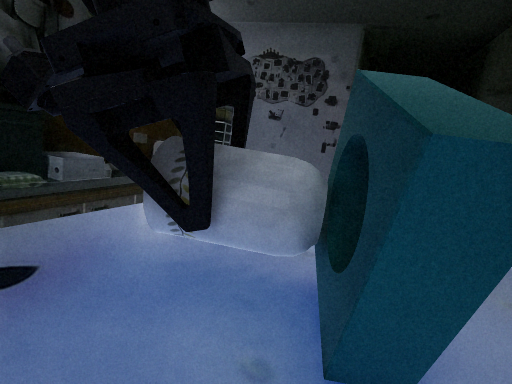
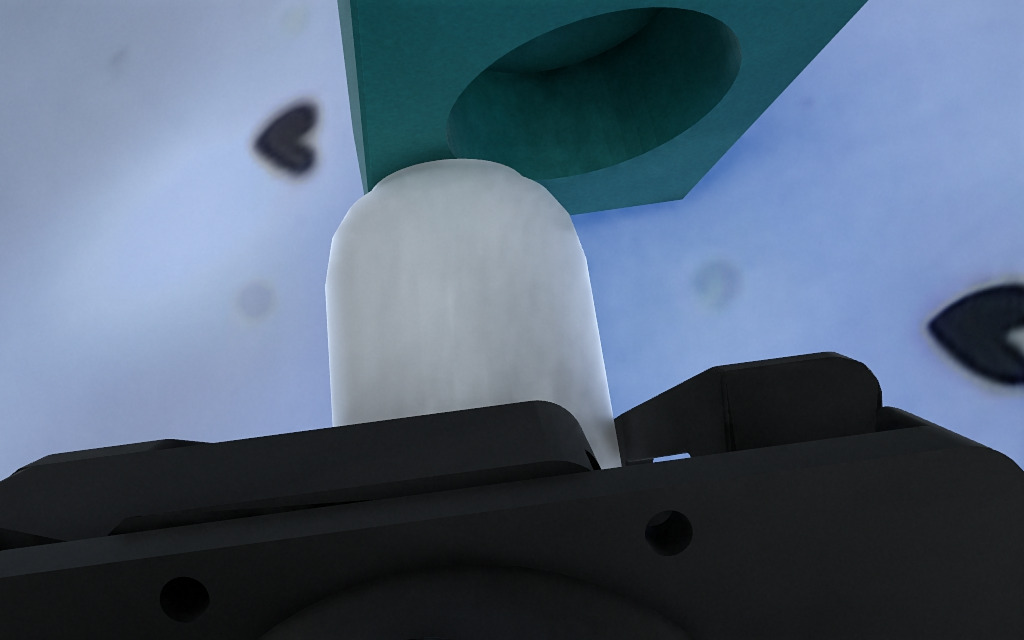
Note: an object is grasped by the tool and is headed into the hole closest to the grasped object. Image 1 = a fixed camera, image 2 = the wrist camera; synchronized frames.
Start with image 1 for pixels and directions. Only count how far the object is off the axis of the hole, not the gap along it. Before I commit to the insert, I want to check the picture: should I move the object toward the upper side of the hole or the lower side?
Move it toward the upper side in the picture.

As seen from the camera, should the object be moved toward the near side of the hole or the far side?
near

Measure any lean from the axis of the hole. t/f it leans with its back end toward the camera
false

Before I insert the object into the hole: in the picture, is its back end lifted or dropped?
Lifted

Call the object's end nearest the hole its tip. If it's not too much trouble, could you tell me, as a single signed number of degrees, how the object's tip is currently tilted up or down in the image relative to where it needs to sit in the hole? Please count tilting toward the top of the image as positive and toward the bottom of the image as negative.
-2.2°
